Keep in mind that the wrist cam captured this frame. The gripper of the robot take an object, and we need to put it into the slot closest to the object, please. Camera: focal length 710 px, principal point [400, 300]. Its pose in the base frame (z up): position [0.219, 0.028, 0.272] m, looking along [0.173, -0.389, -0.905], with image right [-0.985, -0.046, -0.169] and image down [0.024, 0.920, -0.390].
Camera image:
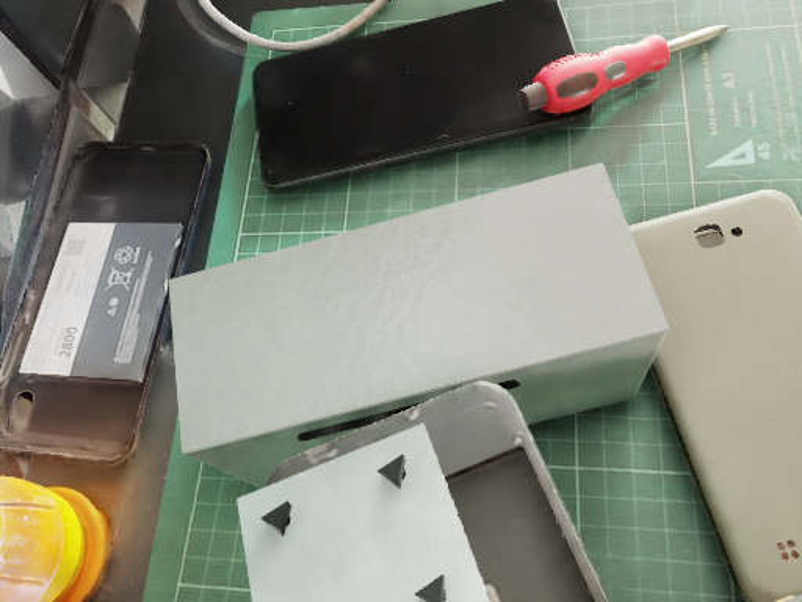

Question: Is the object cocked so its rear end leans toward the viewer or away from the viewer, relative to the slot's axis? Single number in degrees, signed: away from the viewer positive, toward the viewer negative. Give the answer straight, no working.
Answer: -5
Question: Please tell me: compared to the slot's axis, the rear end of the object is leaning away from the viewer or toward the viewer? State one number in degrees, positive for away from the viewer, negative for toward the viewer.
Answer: -5
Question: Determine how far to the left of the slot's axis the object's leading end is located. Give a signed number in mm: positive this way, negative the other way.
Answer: 8
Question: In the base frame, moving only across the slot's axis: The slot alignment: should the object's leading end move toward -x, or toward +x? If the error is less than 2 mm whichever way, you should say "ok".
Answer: -x
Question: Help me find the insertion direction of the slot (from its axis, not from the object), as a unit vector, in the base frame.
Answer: [0.25, -0.97, 0.00]
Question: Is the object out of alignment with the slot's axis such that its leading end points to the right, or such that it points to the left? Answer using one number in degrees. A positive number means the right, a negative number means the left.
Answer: -8
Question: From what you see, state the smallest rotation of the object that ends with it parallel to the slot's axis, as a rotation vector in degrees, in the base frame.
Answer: [-4, -1, -9]
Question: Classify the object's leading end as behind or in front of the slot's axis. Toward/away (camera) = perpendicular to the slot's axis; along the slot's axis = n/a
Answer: In front
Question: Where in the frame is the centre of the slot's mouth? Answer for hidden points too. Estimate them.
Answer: [407, 410]
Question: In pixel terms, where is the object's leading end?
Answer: [379, 420]
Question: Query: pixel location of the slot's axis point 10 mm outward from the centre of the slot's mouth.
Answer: [414, 442]
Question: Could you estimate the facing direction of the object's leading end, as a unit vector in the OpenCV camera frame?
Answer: [-0.34, -0.81, 0.49]
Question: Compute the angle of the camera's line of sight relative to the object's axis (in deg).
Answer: 69°
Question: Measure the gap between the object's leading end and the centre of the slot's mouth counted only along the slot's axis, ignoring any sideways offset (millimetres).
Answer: 11 mm
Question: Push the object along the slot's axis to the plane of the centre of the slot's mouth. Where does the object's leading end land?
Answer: [371, 382]
